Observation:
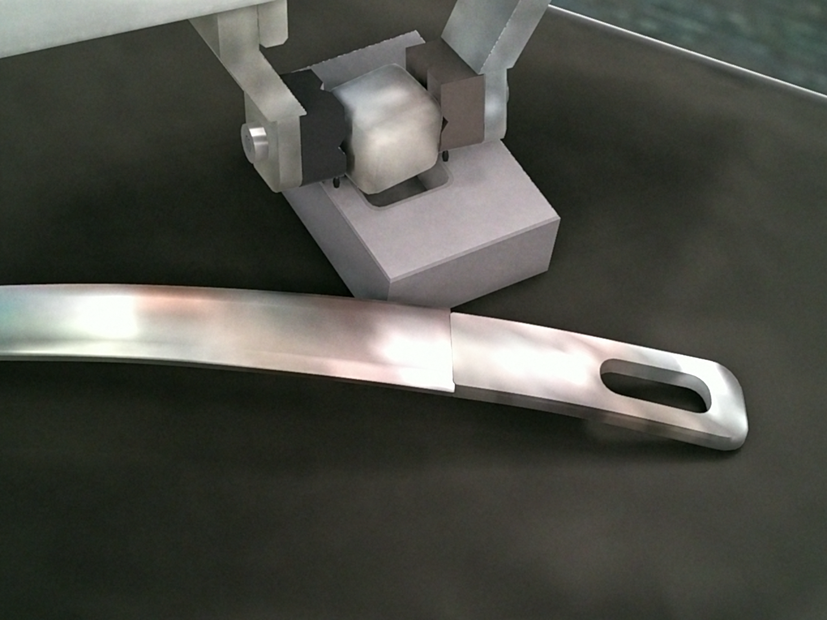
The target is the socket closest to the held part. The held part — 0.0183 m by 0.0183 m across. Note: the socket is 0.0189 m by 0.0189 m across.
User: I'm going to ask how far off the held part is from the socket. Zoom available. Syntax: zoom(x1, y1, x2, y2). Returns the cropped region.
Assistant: zoom(280, 20, 520, 260)
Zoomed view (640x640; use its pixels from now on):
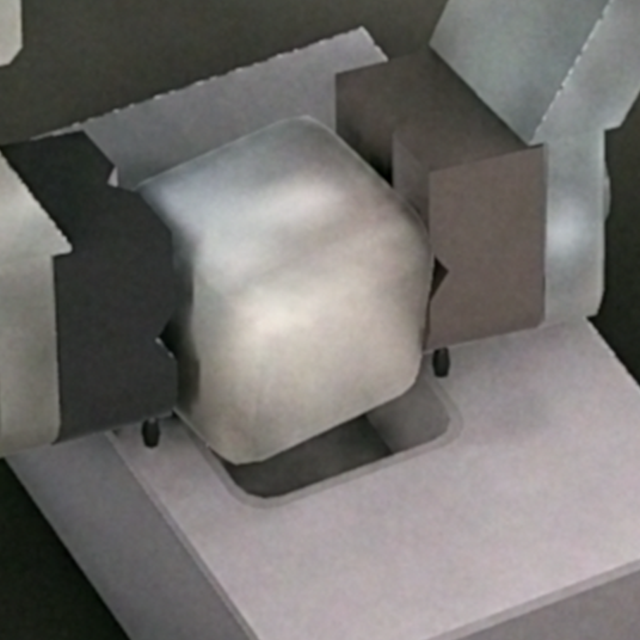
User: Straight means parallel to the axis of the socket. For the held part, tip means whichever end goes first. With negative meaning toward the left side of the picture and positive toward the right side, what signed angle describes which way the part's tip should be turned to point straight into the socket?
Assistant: -2°
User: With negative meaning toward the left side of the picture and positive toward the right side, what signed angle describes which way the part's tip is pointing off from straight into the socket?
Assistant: +2°
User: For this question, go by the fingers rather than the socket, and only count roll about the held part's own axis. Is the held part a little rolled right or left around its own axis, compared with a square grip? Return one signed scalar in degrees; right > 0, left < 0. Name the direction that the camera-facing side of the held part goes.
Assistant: 14
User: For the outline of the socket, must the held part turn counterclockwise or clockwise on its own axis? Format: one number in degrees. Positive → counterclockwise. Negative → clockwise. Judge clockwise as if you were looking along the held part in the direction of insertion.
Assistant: -6
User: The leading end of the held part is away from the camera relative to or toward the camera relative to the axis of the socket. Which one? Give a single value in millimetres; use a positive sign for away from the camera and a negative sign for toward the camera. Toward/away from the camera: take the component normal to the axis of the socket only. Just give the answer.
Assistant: -3.5
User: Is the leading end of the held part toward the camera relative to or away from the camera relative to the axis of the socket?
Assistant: toward
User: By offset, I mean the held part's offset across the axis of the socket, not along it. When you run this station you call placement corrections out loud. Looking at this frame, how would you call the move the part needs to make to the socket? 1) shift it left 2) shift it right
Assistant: 2
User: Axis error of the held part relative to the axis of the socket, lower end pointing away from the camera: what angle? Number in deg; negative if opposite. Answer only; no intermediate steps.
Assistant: -3
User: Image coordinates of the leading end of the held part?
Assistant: [262, 375]
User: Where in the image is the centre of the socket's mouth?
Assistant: [296, 384]
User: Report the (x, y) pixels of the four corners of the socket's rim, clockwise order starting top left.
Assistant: [130, 339], [340, 265], [462, 430], [251, 507]
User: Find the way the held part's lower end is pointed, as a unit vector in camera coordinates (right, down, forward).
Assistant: [-0.09, 0.67, 0.74]
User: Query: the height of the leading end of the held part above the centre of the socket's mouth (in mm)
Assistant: 4.3 mm
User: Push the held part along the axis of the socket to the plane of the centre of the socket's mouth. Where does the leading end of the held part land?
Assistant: [256, 412]
